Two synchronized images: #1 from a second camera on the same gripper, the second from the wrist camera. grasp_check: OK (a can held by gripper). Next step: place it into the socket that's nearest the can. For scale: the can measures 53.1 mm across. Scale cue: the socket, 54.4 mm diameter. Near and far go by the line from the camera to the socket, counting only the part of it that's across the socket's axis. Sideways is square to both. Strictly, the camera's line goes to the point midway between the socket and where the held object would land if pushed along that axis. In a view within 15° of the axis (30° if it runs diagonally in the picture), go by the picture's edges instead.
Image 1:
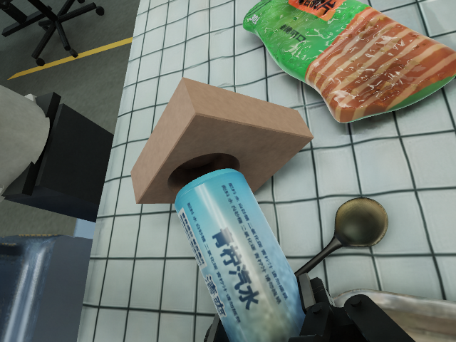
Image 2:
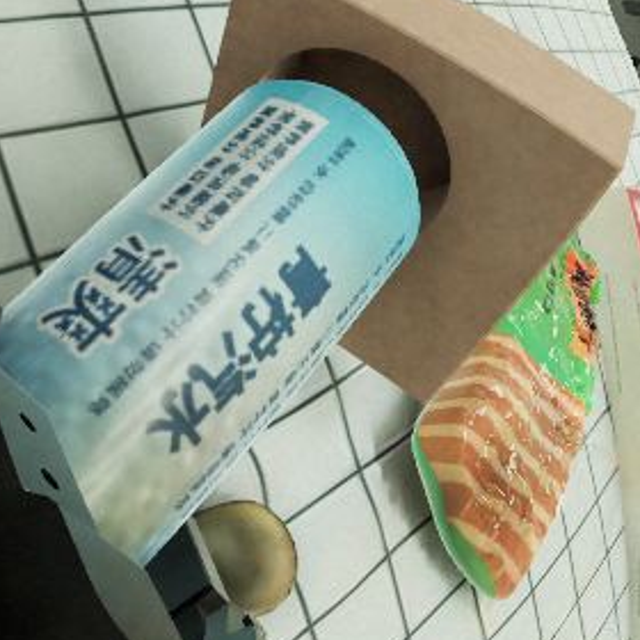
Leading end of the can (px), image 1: (206, 185)
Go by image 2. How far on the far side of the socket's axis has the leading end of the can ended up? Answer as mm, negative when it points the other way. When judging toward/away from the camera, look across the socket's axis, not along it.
-0.6
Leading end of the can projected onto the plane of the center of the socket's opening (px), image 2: (346, 149)
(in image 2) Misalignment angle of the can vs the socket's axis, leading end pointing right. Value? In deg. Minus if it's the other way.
1
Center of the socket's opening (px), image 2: (345, 151)
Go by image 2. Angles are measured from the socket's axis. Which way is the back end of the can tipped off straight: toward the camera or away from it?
The back end is tipped away from the camera.
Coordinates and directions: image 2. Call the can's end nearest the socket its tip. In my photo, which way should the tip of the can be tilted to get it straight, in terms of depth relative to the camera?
Away from the camera
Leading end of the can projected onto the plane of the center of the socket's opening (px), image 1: (203, 176)
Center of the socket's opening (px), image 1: (204, 176)
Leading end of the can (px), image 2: (332, 164)
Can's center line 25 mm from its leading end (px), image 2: (270, 230)
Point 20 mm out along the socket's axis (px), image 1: (212, 200)
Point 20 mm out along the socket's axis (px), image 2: (308, 193)
